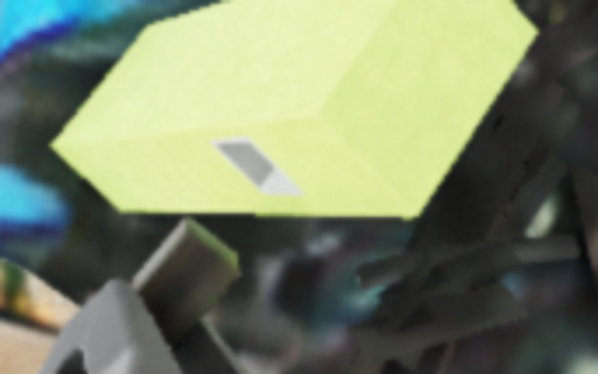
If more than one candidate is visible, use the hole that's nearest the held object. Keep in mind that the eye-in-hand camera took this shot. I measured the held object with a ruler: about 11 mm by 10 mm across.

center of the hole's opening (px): (255, 166)
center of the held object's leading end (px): (213, 243)
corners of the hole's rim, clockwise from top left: (215, 144), (248, 141), (297, 189), (262, 190)
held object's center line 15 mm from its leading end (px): (155, 311)
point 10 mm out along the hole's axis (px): (222, 212)
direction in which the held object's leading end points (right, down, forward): [0.62, -0.77, -0.16]
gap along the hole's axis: 16 mm
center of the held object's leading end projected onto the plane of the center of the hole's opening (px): (268, 167)
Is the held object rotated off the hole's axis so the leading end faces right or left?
right
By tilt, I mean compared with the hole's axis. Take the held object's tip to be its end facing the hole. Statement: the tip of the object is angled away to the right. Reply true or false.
true
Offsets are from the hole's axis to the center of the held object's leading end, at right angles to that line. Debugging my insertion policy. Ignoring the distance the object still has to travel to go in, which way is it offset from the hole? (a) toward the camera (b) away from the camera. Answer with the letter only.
a
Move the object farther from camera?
Yes
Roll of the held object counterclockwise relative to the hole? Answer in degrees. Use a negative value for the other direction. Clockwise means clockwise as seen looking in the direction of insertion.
12
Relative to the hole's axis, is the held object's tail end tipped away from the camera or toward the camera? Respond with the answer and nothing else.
away
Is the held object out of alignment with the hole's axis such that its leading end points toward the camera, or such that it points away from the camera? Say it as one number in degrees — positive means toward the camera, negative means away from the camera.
27
